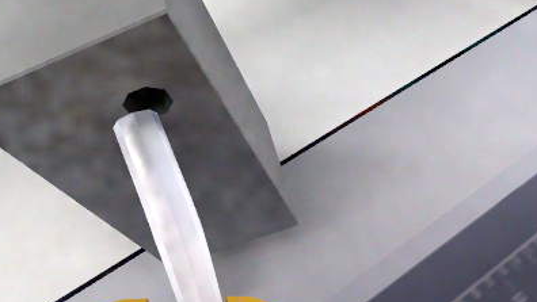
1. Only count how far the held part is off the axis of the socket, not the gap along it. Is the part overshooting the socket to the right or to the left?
left
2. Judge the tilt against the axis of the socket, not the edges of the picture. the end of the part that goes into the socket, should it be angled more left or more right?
right
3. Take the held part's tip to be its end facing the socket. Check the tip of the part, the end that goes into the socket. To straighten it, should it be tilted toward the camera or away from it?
Away from it
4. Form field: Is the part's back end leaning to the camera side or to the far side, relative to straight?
The back end leans 17° to the far side.
